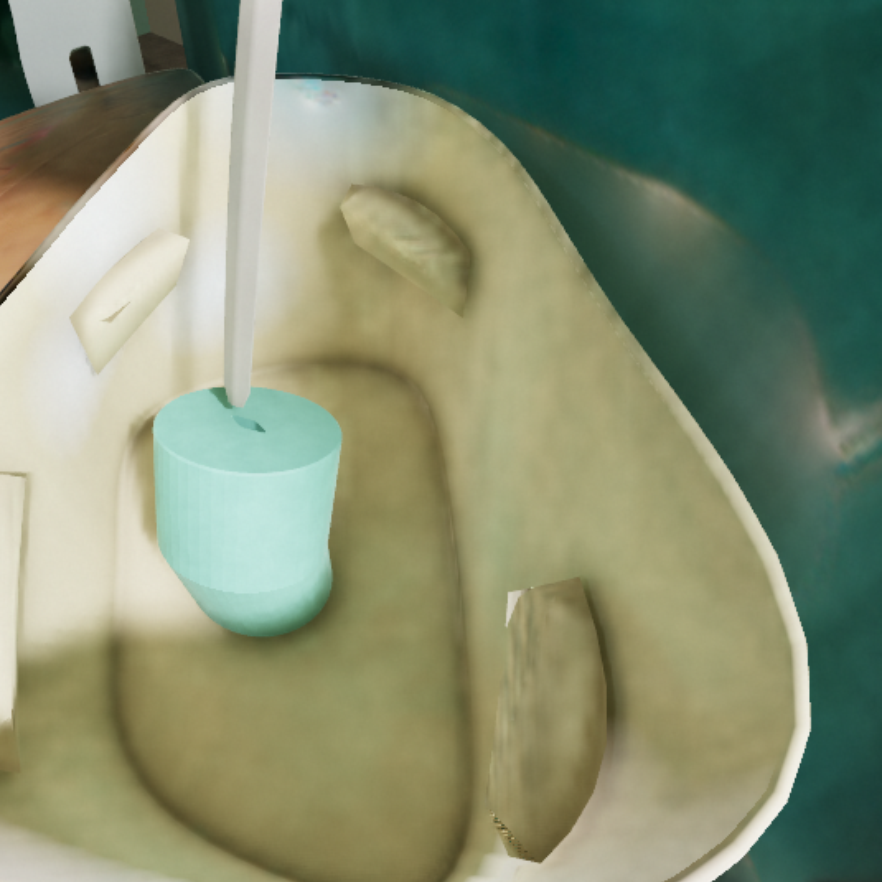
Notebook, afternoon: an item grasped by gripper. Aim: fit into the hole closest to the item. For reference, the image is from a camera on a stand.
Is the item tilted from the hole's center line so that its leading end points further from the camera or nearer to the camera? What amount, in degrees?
Further, 8.1 degrees
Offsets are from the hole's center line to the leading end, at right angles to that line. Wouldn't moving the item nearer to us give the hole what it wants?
Yes
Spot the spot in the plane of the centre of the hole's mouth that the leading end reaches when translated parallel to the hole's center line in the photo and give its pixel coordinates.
[234, 420]
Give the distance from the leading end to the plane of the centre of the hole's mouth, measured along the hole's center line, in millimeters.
4.2 mm
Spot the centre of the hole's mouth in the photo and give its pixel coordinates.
[248, 423]
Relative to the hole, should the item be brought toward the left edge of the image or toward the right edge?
It should be brought toward the right edge.
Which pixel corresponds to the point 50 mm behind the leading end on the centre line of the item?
[242, 198]
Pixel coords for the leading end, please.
[235, 404]
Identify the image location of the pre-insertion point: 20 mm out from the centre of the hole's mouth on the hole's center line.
[253, 345]
